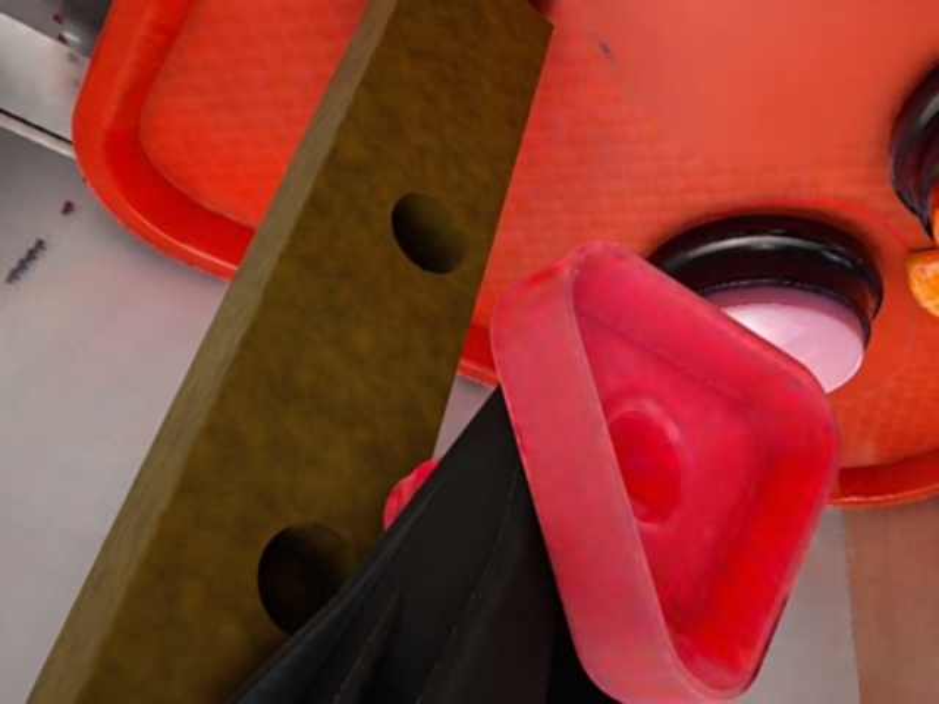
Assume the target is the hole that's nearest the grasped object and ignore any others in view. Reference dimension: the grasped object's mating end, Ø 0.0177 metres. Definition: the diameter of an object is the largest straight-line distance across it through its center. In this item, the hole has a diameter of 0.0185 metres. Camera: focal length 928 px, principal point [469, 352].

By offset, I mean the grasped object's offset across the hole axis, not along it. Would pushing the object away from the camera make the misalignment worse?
Yes
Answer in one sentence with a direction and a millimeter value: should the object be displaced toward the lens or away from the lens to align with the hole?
It should be displaced 10.6 mm toward the lens.
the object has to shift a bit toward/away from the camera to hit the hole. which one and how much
toward, 10.6 mm
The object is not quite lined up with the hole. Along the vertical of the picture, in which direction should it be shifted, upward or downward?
Downward
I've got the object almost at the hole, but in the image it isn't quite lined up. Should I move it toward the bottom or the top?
bottom
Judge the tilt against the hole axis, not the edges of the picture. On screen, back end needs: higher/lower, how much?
Higher, 4°
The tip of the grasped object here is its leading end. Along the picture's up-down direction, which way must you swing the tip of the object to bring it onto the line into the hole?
Downward
